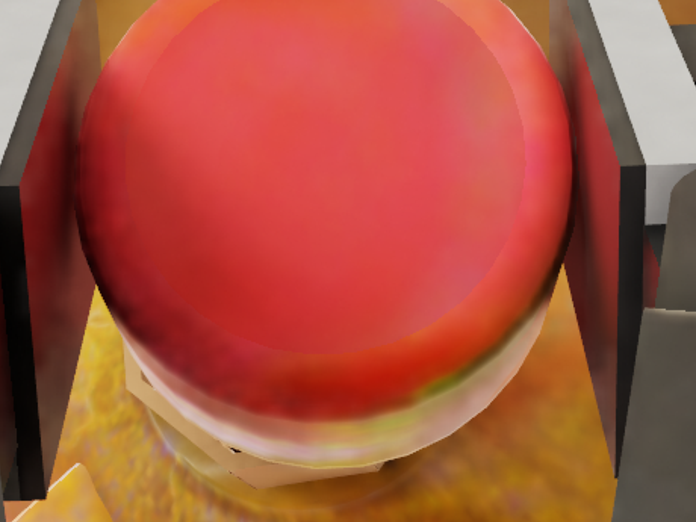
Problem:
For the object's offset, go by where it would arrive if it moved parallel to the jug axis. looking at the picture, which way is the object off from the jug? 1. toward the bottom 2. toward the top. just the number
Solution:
2

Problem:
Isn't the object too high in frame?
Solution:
Yes

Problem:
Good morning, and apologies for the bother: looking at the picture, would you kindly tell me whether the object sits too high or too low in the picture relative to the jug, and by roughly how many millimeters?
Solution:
Too high, by 0.7 mm

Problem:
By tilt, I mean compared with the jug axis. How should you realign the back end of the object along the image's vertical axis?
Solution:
Tilt it down

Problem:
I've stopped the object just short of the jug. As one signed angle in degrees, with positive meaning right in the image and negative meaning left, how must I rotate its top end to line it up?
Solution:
-6°

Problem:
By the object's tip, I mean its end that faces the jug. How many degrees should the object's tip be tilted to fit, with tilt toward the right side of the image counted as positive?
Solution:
6°

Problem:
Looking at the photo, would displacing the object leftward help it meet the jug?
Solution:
Yes

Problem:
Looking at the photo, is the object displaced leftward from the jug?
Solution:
No
